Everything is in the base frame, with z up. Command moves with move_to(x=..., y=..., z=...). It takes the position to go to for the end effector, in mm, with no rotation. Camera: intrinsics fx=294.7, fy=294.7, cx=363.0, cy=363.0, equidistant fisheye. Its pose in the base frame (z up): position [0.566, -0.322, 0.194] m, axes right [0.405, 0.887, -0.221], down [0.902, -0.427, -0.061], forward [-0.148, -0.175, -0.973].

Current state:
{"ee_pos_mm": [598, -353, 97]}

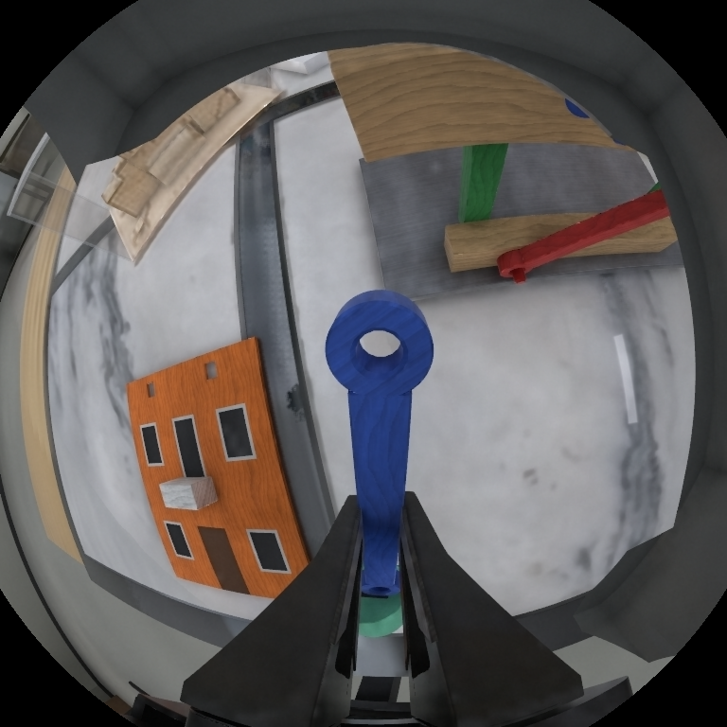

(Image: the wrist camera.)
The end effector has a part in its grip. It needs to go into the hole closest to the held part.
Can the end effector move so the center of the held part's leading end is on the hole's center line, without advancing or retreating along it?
move_to(x=595, y=-361, z=96)
